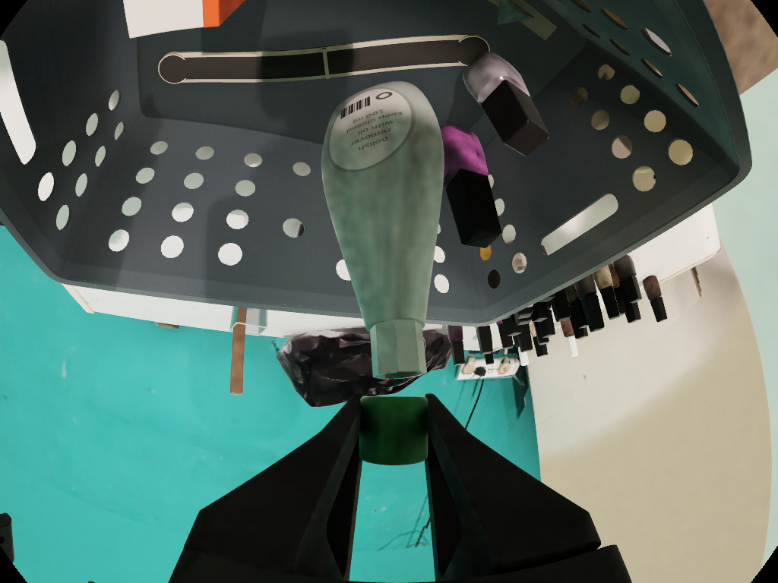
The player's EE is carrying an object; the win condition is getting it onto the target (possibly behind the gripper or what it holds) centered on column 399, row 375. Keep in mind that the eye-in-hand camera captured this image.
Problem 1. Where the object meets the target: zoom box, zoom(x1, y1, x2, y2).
zoom(320, 350, 450, 480)
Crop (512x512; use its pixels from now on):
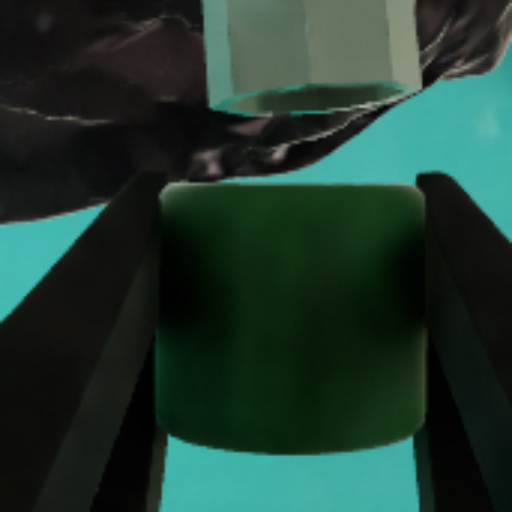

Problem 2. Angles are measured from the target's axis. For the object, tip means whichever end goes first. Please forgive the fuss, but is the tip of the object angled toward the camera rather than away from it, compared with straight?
Yes

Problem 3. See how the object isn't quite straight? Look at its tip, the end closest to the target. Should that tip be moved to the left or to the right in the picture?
Left

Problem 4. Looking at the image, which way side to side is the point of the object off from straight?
Right

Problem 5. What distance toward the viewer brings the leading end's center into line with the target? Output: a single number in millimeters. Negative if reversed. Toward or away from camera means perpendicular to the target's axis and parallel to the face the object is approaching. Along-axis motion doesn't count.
3

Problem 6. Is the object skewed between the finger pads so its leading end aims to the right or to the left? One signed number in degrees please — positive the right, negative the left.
0

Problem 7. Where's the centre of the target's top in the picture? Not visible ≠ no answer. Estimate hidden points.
(315, 99)

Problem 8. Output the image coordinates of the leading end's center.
(292, 183)

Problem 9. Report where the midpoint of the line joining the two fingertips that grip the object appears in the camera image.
(291, 222)

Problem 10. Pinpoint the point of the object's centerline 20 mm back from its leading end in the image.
(289, 411)

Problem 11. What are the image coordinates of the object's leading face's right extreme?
(425, 183)

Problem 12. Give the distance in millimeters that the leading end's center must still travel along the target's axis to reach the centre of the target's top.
7 mm

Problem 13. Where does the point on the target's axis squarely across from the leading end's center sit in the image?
(322, 179)

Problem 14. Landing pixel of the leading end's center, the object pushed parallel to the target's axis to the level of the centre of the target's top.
(285, 106)
